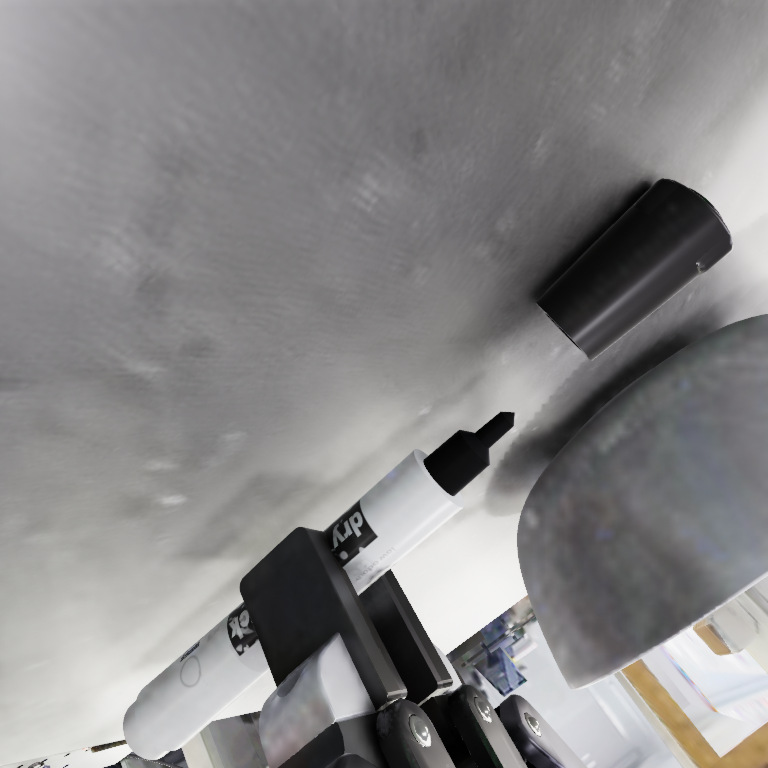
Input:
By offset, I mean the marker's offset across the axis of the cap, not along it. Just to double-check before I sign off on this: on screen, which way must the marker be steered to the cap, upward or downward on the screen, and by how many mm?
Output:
Upward, 6 mm
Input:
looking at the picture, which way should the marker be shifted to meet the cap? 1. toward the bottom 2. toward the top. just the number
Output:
2
